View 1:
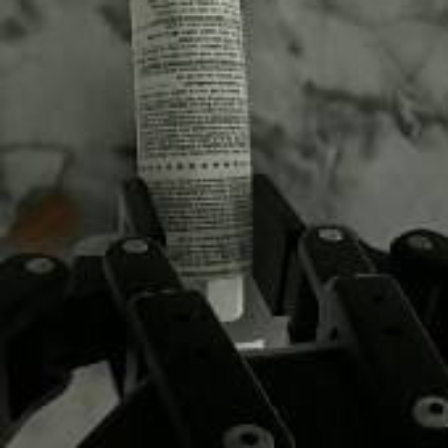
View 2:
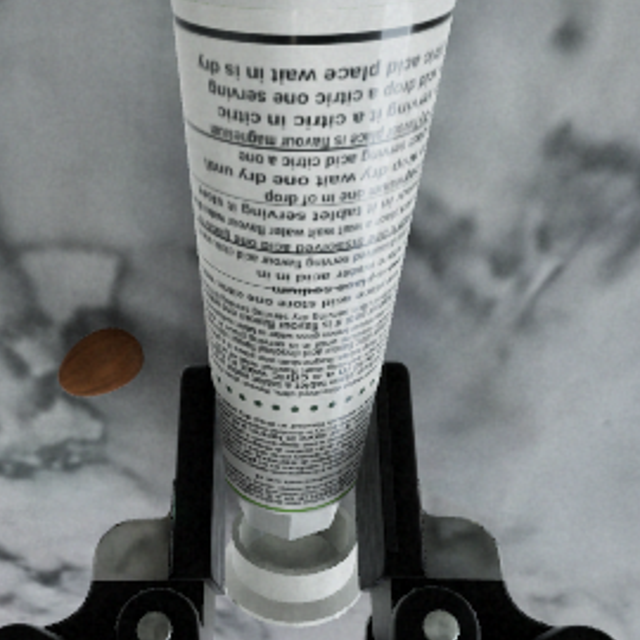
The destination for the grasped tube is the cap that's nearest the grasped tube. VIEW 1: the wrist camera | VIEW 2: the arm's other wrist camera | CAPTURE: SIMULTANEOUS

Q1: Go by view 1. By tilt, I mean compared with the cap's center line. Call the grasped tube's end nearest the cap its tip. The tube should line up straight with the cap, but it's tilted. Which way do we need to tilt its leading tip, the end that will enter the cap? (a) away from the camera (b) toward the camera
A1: b
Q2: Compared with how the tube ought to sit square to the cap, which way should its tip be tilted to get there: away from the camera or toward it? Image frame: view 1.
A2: Toward it
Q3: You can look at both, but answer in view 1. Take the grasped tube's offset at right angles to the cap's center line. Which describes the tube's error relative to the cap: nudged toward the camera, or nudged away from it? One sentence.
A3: It's nudged away from the camera.
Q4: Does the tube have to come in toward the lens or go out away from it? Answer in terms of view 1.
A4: in
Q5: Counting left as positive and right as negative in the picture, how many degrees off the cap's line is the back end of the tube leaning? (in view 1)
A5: -3°
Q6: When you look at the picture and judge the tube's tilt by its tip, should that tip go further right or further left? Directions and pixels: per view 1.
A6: The tip should go further right.
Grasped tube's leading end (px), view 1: (198, 315)
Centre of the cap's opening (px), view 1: (206, 344)
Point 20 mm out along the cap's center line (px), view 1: (202, 267)
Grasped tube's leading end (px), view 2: (288, 496)
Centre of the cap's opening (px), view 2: (293, 529)
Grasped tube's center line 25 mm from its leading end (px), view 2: (292, 413)
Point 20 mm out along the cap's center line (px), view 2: (295, 457)
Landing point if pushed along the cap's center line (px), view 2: (288, 522)
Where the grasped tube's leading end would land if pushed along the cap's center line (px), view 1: (200, 344)
